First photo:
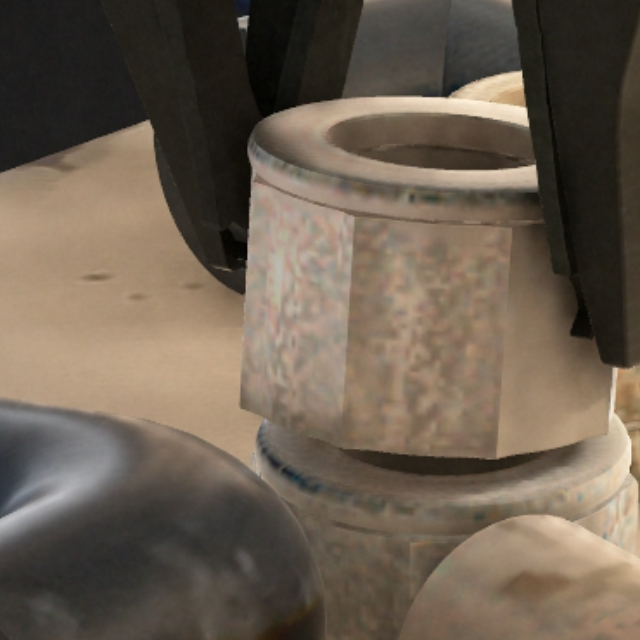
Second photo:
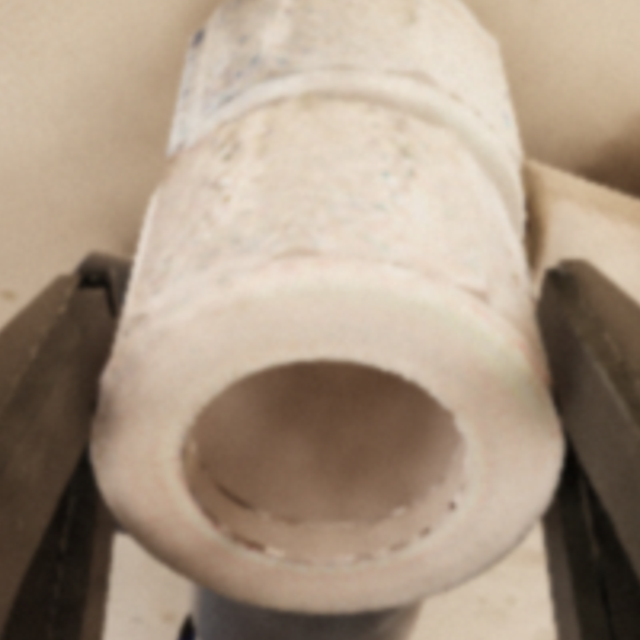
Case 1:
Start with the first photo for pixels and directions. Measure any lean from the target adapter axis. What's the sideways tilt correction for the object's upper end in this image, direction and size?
Left, 3°
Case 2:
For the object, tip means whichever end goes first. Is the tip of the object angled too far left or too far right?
Too far left
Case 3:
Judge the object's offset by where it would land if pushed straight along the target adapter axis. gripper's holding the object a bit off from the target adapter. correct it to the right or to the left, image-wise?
to the right
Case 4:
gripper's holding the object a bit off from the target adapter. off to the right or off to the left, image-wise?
to the left
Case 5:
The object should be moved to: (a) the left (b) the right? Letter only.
b
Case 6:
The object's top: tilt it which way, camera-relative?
Toward the camera.
